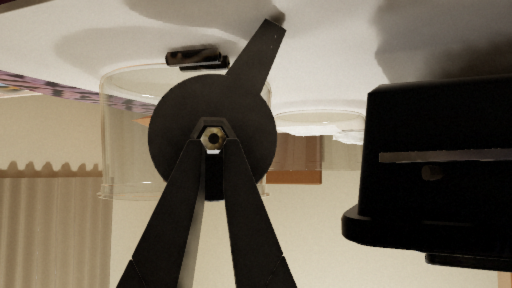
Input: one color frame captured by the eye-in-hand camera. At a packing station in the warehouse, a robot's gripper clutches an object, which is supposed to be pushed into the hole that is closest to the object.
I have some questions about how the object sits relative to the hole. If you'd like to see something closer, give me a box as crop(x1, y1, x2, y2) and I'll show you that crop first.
crop(170, 100, 270, 200)
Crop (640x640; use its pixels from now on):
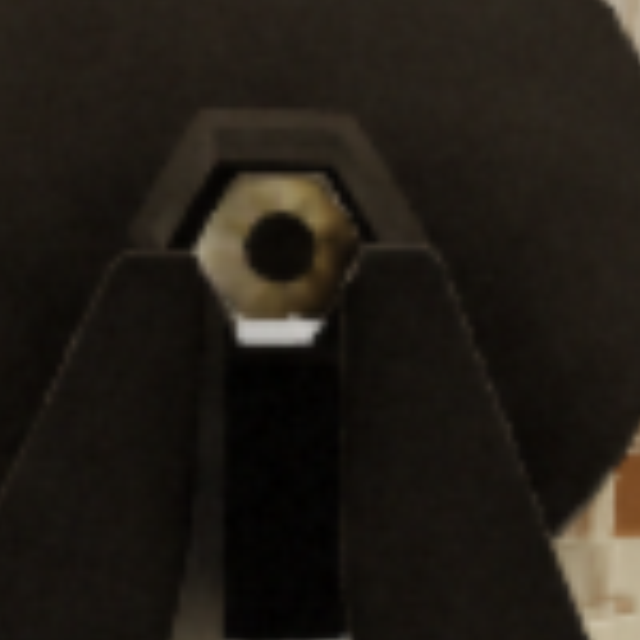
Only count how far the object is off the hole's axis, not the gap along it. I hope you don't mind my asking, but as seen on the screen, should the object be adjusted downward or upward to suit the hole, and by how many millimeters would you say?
Upward, 3 mm
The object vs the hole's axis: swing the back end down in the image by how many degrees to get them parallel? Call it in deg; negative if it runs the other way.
-1
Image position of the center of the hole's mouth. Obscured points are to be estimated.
(279, 235)
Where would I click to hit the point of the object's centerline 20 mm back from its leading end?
(279, 253)
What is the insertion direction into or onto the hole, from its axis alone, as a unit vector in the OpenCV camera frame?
[-0.11, 0.07, 0.99]
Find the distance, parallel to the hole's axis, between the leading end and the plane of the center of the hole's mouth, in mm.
Can't tell exactly from nearly end-on: roughly 0 to 12 mm. A look from the side would settle it.
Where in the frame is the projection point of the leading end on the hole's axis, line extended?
(280, 227)
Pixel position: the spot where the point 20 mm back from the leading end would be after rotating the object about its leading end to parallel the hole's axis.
(278, 246)
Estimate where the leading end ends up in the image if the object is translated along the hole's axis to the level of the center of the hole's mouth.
(272, 288)
